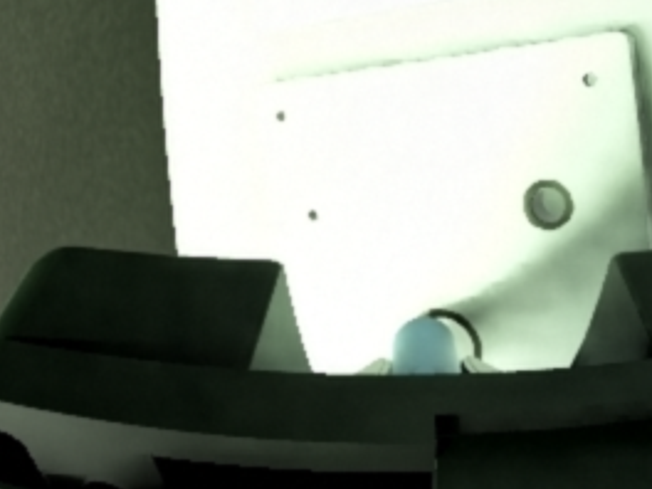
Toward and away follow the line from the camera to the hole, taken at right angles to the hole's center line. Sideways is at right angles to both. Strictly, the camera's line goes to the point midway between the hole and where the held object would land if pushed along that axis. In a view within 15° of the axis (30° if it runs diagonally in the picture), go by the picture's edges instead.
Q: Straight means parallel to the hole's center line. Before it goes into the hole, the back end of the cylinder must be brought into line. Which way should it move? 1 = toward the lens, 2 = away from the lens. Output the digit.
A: 2
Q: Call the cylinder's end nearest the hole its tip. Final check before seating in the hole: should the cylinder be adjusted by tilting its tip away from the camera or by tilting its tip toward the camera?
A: It should be adjusted by tilting its tip 24° toward the camera.
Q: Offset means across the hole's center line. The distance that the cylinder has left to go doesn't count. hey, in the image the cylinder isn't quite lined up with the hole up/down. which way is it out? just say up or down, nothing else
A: up
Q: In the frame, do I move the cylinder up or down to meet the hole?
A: down
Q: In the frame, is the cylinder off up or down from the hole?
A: up
